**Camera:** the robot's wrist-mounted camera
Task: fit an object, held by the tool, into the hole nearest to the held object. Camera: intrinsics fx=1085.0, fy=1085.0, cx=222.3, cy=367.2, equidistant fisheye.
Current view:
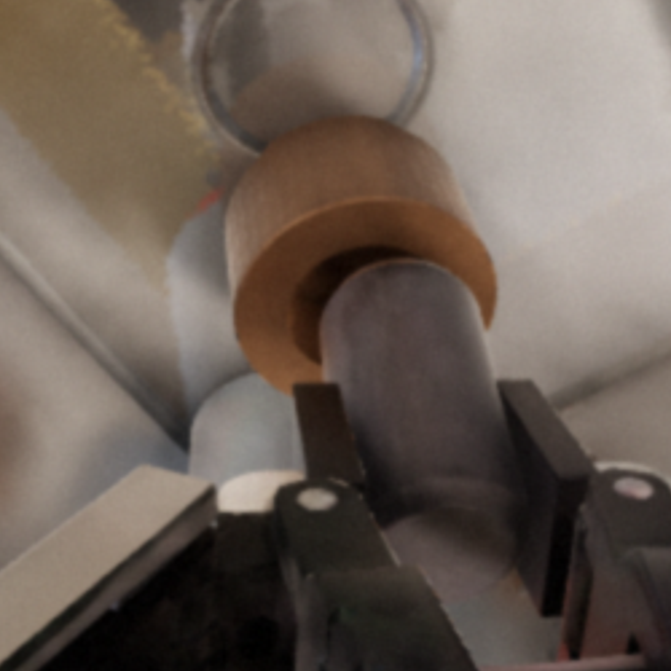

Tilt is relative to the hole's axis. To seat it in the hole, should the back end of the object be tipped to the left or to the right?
right

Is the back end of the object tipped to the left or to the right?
left

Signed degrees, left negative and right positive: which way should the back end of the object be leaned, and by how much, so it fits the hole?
+4°

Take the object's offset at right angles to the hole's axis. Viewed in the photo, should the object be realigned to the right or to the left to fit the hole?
Left
